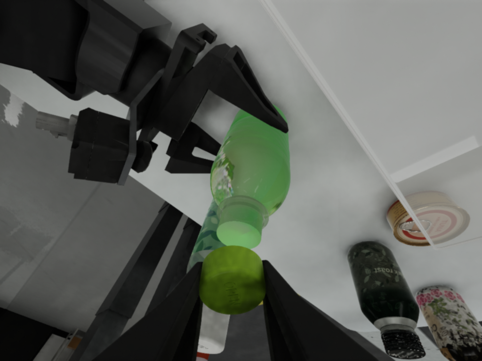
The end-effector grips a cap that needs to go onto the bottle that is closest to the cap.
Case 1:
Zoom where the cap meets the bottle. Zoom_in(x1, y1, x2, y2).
zoom_in(160, 200, 280, 320)
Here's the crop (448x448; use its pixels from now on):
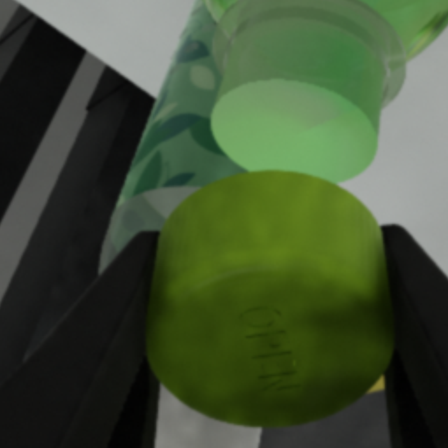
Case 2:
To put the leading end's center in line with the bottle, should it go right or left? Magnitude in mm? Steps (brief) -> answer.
Leading end at (271, 258), bottle at (293, 136)
Gap along the axis ≈ 19.5 mm
Pushed straight on, it lands at (294, 138)
Its miss has a component of 1.4 px right
Scale that way ≈ 6.59 px/mm
Offset = 1.4 / 6.59 = 0.2 mm
Answer: Left, 0.2 mm
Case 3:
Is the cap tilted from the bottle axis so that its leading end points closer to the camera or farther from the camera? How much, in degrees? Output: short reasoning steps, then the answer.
If it were straight, the cap would be seen about 62° from end-on
It's seen about 48° from end-on
Its rear end leans 62 - 48 = 14° closer to the camera, so its leading end points farther from the camera
Answer: Farther, 14°
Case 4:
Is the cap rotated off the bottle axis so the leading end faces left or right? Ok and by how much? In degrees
Left, 8°
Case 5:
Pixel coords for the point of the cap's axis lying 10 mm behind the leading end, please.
(270, 325)
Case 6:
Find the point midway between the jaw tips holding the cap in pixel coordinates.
(271, 264)
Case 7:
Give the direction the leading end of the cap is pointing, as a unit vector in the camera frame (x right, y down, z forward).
[-0.03, -0.42, 0.91]
